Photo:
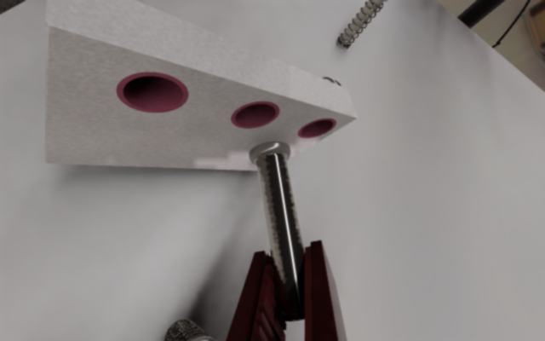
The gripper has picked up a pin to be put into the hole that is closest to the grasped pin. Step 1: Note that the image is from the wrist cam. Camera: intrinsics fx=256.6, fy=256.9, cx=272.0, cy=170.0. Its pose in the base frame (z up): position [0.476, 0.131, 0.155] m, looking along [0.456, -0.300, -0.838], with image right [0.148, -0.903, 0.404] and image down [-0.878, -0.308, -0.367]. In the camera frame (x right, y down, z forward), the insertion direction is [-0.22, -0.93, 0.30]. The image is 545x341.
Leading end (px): (269,149)
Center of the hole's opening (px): (255,116)
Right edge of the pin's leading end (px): (289,146)
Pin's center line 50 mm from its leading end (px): (293,284)
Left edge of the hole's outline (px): (235,120)
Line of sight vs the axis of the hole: 60.2°
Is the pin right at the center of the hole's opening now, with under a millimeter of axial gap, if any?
No
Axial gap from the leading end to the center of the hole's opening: 16.2 mm
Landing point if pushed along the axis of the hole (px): (260,114)
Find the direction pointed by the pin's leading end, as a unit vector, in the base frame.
[0.94, 0.35, 0.02]
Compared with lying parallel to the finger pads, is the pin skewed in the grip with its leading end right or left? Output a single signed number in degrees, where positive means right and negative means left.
0.0
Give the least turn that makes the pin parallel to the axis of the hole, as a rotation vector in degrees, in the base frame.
[0, 1, 3]
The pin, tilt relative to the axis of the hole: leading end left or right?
Right
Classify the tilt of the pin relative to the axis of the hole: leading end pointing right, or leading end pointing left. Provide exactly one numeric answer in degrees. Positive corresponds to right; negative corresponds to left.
3.2
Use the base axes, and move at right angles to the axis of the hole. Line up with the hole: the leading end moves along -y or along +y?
+y
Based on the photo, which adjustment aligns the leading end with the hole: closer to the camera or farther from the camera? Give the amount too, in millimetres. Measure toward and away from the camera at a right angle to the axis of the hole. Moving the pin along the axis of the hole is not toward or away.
Farther, 0.1 mm
